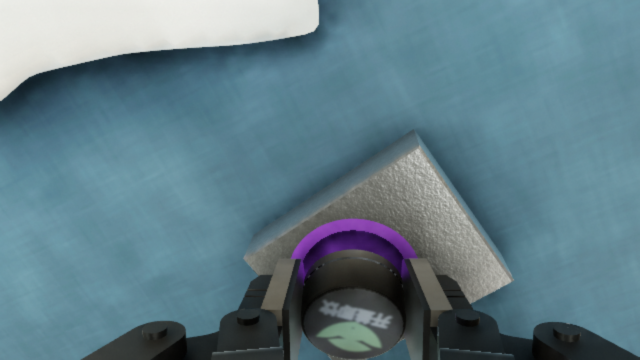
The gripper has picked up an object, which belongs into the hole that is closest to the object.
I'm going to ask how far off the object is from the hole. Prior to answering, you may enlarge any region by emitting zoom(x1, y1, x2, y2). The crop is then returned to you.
zoom(230, 140, 450, 360)
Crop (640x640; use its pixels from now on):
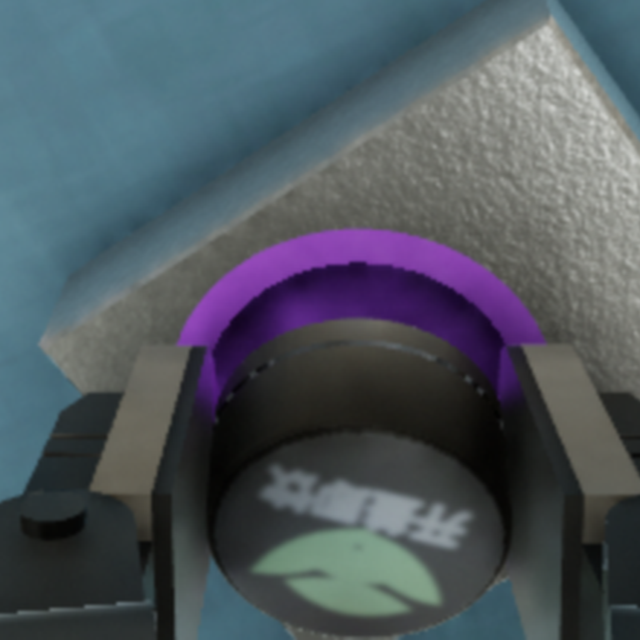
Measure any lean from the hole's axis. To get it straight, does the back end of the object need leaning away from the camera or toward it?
Toward the camera
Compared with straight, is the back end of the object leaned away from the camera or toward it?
Away from the camera
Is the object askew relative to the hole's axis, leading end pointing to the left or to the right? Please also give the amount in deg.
1° left
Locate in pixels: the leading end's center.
[358, 430]
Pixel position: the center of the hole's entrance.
[361, 404]
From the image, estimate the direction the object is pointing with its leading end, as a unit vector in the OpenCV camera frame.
[0.06, -0.52, 0.86]
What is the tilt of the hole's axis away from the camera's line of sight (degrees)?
32
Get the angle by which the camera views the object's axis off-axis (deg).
43
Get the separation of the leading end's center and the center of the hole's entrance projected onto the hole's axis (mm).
5.1
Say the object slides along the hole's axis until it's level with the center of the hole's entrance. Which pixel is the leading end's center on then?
[359, 404]
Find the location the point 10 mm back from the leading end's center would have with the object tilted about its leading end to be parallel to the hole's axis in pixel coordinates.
[356, 487]
